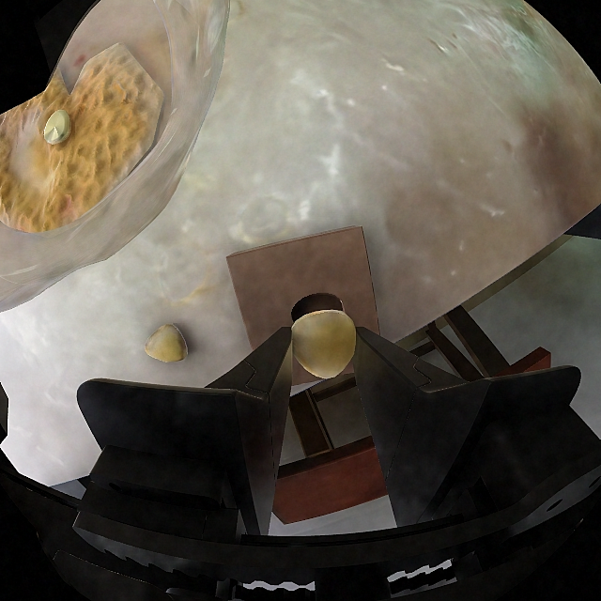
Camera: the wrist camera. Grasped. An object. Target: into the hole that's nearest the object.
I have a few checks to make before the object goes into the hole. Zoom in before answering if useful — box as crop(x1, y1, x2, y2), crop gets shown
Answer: crop(250, 240, 400, 390)
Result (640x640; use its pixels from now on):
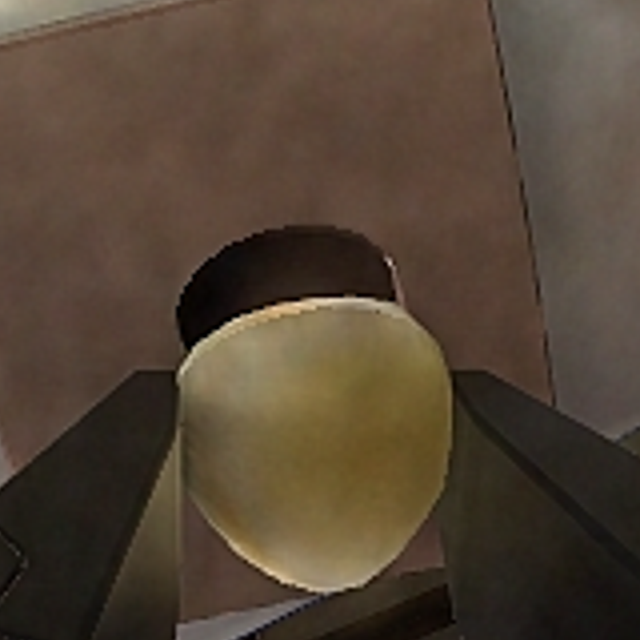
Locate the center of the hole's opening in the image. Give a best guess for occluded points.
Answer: (299, 351)
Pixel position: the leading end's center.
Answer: (317, 415)
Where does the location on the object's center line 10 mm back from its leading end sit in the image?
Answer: (328, 480)
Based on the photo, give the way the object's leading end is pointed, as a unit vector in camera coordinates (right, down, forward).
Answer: [-0.03, -0.44, 0.90]
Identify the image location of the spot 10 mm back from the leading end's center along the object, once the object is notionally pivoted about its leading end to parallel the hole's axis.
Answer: (329, 459)
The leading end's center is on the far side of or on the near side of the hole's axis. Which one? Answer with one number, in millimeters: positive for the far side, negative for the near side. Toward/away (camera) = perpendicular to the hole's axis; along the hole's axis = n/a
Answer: -4.6
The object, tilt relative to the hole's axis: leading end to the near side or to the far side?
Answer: near side
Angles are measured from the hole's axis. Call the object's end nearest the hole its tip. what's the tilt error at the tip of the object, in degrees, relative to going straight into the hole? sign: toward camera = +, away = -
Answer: +11°
